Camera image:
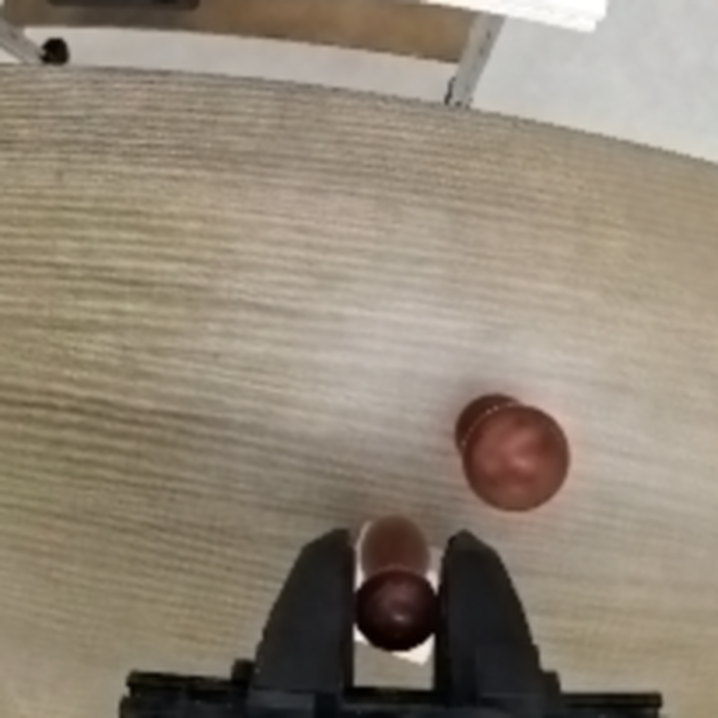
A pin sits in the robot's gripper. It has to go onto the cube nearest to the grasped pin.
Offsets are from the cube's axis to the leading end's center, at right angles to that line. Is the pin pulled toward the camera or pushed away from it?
pulled
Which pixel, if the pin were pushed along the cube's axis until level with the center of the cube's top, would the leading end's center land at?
(394, 540)
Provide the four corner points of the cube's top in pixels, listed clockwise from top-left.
(367, 545), (462, 583), (424, 666), (330, 631)
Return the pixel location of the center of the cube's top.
(396, 607)
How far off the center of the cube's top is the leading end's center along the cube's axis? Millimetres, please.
Unclear at this size: roughly 0 to 9 mm. A closer look would settle it.
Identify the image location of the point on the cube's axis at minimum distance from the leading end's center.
(396, 609)
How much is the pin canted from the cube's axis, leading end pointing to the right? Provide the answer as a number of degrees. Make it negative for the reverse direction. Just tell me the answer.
0
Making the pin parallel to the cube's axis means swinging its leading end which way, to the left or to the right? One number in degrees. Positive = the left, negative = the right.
0
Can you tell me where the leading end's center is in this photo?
(394, 541)
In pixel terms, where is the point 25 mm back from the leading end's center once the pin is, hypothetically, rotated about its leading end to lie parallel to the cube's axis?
(396, 568)
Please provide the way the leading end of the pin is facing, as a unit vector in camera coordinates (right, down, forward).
[-0.06, -0.15, 0.99]
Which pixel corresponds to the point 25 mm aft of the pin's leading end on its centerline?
(395, 563)
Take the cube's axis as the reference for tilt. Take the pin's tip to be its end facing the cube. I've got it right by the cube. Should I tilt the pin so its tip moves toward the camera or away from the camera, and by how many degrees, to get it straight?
Tip toward the camera, 3°
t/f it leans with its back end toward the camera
true
